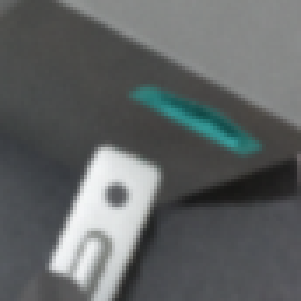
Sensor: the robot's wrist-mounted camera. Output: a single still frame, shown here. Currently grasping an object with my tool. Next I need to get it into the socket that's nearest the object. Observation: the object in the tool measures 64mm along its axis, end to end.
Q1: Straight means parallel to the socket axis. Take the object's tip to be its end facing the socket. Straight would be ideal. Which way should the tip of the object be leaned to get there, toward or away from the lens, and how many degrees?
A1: Away from the lens, 8°
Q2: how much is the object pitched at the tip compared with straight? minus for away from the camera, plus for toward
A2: +8°
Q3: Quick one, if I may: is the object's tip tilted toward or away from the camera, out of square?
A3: Toward
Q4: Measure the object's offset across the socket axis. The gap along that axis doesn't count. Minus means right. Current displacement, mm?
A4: 5 mm
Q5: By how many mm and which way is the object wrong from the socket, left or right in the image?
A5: 5 mm left
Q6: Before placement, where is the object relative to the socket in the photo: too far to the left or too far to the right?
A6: It's too far to the left.
